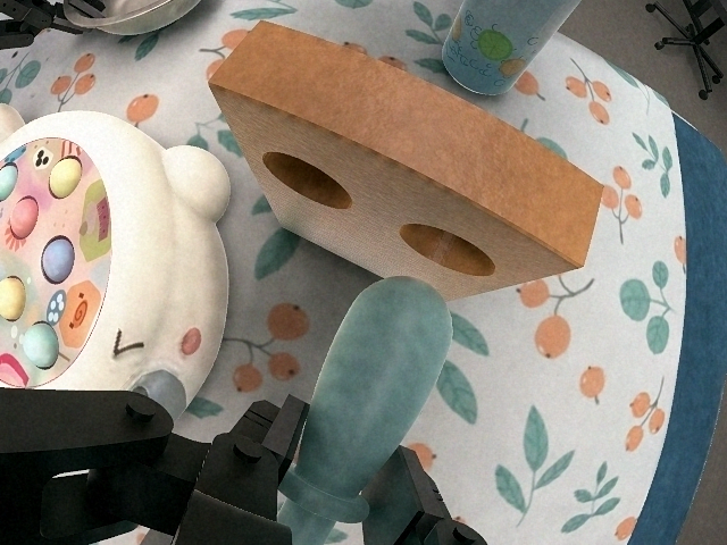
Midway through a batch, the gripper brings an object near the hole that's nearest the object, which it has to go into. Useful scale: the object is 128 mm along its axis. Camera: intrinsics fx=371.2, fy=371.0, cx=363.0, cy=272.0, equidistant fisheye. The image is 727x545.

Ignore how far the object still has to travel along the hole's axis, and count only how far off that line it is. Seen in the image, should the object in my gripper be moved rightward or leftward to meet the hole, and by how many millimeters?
Rightward, 3.4 mm
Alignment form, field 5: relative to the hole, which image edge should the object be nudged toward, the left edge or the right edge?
Right edge
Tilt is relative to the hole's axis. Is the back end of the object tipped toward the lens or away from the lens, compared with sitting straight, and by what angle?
Toward the lens, 11.1°
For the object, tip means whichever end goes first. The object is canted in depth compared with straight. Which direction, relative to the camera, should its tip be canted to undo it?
Toward the camera
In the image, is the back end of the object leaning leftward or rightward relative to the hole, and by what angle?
Rightward, 1.6°
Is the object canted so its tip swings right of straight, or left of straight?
Left
